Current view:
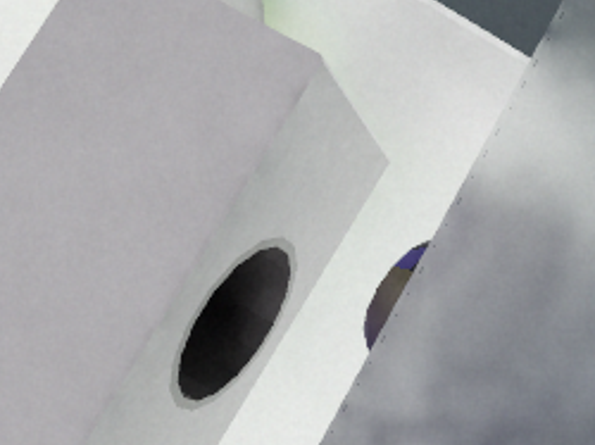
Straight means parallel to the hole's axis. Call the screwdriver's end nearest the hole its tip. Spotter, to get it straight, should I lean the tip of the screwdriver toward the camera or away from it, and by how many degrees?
Toward the camera, 6.8°
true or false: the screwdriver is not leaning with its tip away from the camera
false
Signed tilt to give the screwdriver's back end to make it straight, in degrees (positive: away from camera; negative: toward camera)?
+6.8°
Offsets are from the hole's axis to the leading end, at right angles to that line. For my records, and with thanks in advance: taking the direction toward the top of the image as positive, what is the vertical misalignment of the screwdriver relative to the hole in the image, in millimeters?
+17.5 mm
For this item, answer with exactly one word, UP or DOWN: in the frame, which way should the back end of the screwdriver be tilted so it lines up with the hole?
UP
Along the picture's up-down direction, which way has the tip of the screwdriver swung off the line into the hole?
Upward
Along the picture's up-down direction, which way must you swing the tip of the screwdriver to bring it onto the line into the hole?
Downward
